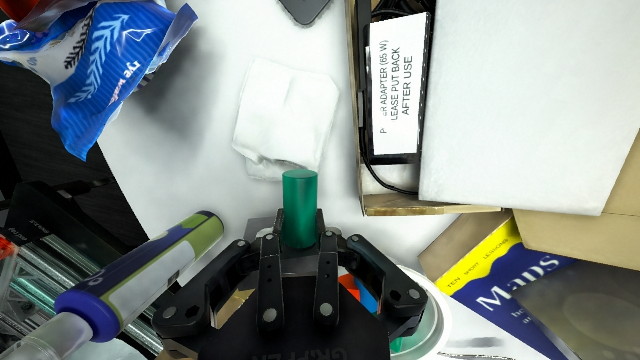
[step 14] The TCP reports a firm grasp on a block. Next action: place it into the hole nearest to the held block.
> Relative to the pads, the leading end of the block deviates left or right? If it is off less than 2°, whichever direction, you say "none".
none
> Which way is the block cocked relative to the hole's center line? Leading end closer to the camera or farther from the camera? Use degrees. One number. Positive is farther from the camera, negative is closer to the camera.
0
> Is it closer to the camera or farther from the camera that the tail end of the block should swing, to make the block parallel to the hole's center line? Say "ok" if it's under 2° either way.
ok
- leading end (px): (300, 238)
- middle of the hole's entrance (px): (300, 240)
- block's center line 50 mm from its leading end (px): (300, 190)
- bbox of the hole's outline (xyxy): [283, 231, 316, 251]
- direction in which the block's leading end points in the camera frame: [-0.02, 0.96, 0.29]
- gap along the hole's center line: 2.4 mm
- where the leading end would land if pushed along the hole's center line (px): (300, 240)
